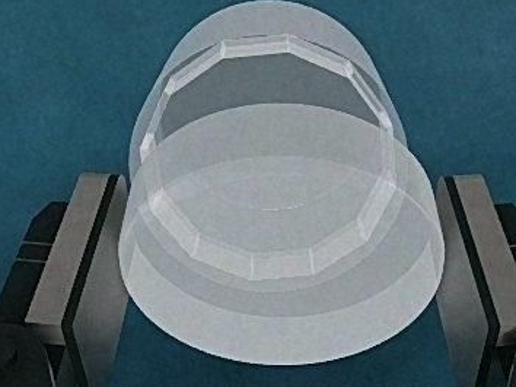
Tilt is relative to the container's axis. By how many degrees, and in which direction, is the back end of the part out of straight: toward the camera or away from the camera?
18.9°, away from the camera
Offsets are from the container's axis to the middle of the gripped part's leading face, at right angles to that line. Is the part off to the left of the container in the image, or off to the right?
It's off to the right.
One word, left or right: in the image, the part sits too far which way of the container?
right
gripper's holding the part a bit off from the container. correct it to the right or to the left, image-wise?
to the left
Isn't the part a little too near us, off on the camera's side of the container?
No
